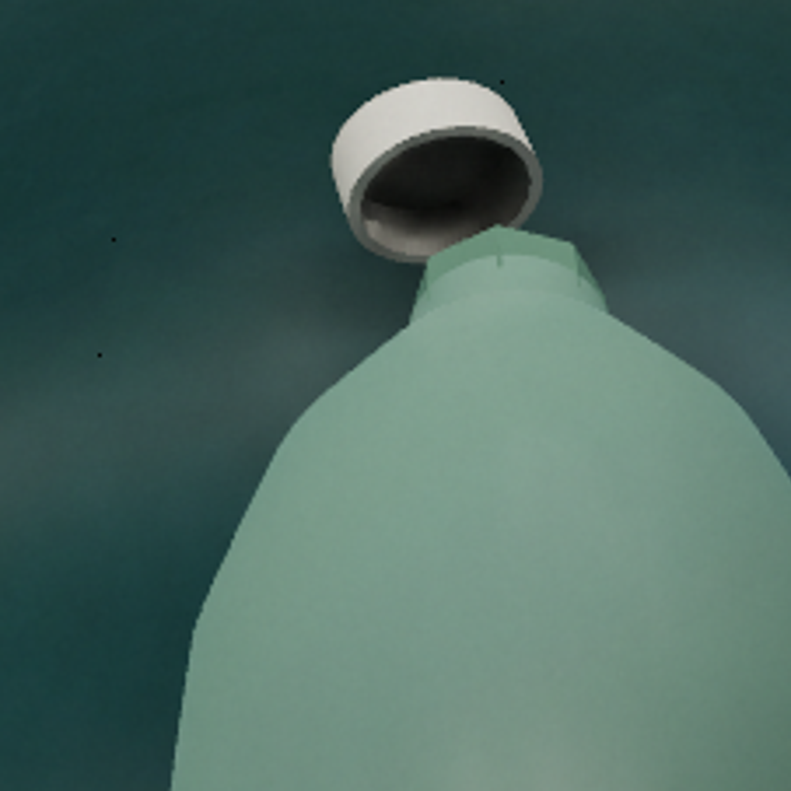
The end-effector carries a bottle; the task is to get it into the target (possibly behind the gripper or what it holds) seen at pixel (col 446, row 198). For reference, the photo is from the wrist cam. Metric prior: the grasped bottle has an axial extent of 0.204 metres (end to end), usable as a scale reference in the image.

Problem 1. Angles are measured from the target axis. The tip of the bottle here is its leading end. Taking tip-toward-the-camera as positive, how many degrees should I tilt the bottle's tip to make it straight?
19 degrees

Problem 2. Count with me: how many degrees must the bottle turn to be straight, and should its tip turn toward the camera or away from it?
19 degrees, toward the camera.

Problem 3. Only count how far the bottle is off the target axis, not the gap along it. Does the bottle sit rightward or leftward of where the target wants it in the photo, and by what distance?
Rightward, 2 mm

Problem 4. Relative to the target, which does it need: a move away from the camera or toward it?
away

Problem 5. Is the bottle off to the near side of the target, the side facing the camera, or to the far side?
near

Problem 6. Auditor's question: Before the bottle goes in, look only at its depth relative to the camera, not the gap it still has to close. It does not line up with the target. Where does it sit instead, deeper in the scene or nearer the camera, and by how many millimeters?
Nearer the camera, 7 mm

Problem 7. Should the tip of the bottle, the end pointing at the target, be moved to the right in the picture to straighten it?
No
